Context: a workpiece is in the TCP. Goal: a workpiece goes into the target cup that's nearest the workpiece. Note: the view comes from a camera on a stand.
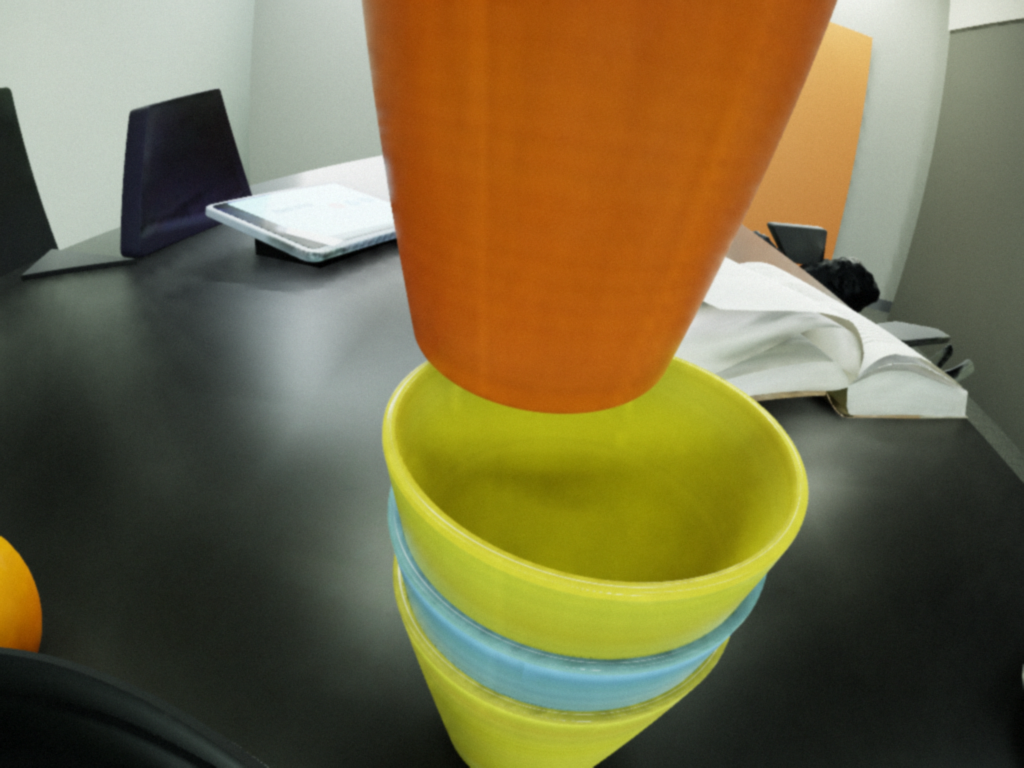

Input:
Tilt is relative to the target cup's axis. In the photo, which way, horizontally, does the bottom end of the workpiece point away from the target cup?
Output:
Left
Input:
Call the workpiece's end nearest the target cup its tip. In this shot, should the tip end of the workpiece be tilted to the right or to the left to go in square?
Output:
It should be tilted to the right.
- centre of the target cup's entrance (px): (605, 422)
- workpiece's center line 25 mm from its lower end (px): (559, 223)
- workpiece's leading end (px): (543, 330)
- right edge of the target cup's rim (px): (791, 452)
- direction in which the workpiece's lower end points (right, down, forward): [-0.09, 0.77, 0.64]
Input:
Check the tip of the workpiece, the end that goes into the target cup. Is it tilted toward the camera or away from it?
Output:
Away from it
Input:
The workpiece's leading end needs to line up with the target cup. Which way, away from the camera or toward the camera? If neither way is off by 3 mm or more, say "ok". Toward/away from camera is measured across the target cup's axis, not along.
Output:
toward
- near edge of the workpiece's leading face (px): (519, 415)
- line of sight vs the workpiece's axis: 56.7°
